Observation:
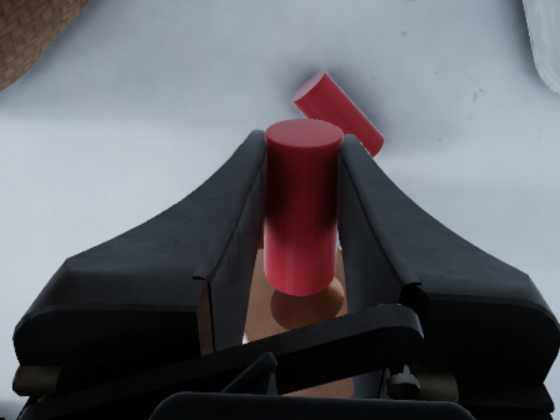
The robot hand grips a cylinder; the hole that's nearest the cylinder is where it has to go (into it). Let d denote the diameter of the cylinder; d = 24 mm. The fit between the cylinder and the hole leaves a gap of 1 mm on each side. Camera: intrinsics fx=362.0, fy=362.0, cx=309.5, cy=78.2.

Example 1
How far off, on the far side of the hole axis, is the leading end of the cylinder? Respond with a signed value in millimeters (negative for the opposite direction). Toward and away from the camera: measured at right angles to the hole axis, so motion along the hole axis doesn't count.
-1.7
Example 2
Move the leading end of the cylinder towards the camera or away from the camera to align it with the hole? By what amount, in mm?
away, 1.7 mm
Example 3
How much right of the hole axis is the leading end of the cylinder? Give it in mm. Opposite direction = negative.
-0.4
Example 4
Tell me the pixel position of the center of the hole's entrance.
(307, 297)
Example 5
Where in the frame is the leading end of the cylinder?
(300, 267)
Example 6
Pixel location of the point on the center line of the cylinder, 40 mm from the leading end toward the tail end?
(303, 158)
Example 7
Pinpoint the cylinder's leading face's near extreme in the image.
(305, 296)
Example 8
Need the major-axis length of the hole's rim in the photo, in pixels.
76 px
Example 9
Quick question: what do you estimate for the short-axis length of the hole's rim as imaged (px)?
59 px
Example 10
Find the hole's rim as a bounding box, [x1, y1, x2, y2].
[270, 269, 344, 332]
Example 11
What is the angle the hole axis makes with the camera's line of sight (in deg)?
46°
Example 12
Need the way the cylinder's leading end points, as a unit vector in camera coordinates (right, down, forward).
[-0.03, 0.97, 0.23]
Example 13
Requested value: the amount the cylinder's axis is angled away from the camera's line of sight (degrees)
49°
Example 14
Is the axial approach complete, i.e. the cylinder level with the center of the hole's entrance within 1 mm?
no
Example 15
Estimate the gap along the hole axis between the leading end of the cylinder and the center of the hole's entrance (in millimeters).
14.1 mm
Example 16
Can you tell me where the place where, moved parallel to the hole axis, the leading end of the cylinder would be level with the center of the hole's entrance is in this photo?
(306, 302)
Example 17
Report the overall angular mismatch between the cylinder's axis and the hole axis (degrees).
11°
